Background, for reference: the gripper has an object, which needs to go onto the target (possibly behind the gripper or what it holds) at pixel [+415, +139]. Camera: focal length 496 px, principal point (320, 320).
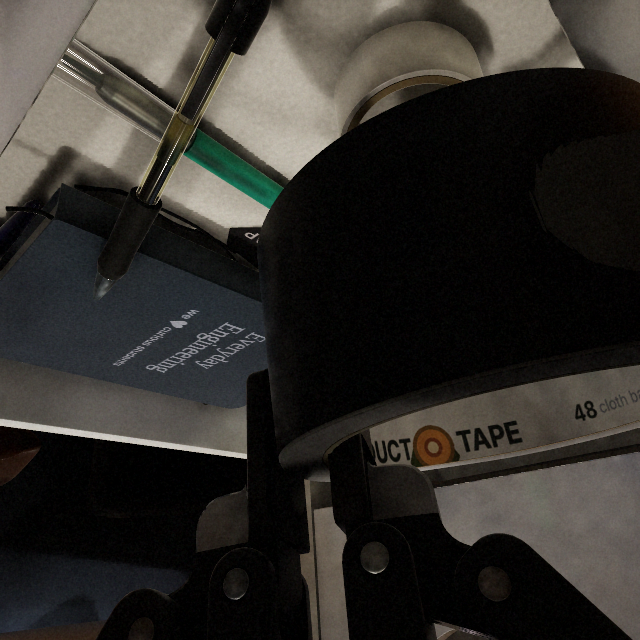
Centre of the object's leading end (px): (452, 235)
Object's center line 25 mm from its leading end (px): (480, 326)
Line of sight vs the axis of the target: 45 deg
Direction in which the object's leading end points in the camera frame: [-0.15, -0.90, 0.40]
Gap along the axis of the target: 47.4 mm
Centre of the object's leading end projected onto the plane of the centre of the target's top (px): (422, 103)
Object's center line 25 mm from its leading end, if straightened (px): (473, 324)
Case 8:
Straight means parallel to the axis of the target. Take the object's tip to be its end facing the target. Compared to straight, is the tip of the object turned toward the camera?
Yes
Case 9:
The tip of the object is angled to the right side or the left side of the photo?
It is angled to the left side.
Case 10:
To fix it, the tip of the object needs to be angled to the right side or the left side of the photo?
It needs to be angled to the right side.
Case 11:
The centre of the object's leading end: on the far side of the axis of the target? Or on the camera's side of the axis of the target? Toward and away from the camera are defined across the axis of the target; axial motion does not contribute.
Camera's side
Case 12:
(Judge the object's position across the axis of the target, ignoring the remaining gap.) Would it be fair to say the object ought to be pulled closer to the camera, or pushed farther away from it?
pushed
